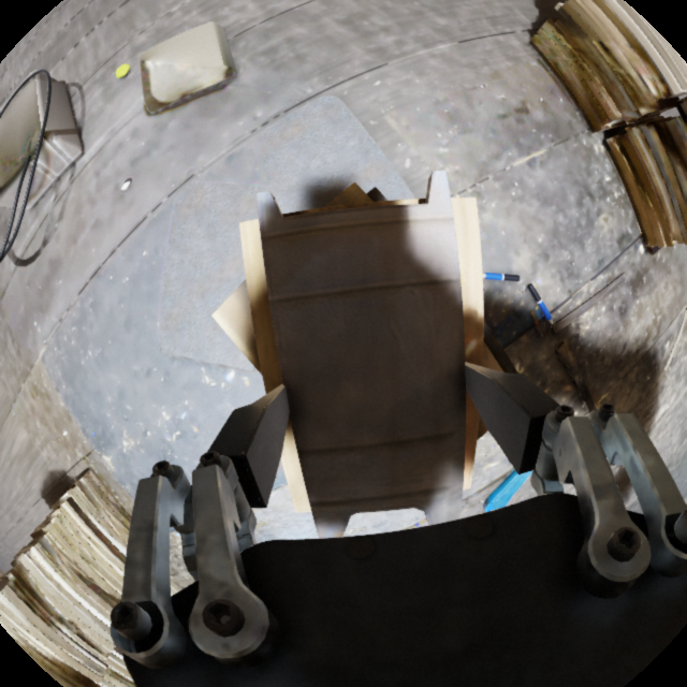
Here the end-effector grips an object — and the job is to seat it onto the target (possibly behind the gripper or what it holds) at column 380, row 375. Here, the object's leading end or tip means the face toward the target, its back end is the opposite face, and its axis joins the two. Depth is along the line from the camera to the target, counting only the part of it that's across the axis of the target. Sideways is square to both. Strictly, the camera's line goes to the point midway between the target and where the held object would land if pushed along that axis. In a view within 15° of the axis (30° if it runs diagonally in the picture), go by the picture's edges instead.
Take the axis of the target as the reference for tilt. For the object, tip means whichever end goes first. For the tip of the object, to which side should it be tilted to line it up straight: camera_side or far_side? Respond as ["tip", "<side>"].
["tip", "camera_side"]

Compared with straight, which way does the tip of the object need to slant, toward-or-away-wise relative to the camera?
Toward the camera

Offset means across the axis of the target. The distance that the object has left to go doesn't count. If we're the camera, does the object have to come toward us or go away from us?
away from us

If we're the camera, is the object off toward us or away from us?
toward us

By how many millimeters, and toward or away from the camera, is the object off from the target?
8 mm toward the camera.
